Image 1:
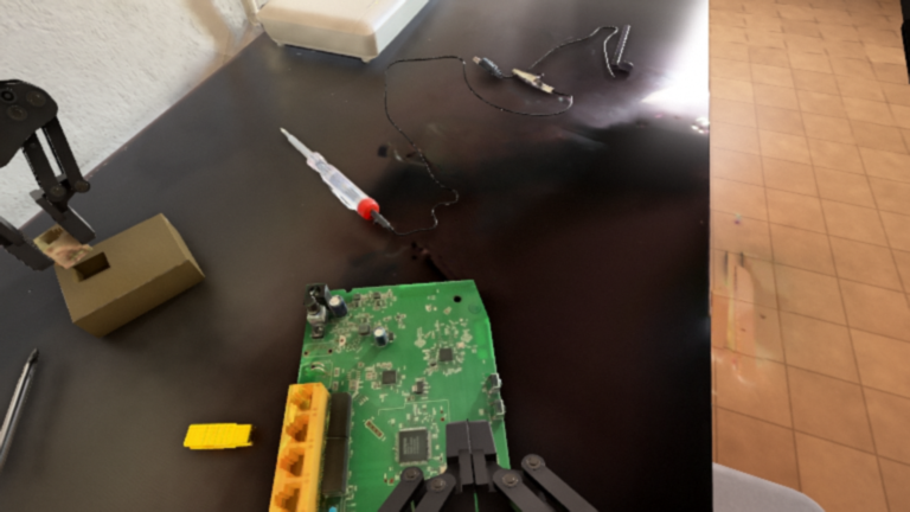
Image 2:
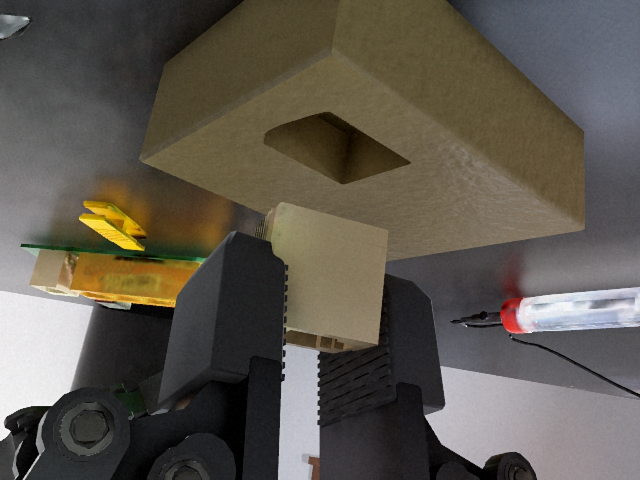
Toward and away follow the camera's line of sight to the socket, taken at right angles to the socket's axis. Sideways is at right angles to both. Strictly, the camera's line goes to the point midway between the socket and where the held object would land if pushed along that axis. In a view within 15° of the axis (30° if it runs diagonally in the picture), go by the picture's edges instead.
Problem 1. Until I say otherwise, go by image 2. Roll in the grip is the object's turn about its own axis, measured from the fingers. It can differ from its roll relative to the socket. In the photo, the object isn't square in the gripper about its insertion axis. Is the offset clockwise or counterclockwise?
Counterclockwise

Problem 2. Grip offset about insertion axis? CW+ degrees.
-9.0°

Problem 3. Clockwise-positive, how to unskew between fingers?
+9.0°

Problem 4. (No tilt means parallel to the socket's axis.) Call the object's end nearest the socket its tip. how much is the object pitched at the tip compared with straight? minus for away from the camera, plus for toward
-1.5°

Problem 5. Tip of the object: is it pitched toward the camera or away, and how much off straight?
Away, 1.5°

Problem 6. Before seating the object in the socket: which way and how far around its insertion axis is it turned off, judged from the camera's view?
counterclockwise 21.4°
